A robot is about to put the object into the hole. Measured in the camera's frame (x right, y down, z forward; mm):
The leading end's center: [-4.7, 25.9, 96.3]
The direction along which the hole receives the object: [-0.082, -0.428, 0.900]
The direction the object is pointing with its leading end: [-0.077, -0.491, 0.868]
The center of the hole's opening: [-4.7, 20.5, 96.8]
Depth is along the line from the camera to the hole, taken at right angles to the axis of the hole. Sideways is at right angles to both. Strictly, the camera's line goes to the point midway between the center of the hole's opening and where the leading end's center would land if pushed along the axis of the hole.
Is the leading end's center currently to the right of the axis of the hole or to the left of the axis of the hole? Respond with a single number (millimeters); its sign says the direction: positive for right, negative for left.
-0.4
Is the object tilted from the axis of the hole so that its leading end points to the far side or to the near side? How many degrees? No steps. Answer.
4° to the near side
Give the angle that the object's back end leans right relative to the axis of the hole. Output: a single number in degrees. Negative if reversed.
0
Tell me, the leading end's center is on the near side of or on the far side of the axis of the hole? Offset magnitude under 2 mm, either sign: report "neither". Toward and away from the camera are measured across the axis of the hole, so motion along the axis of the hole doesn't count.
Far side
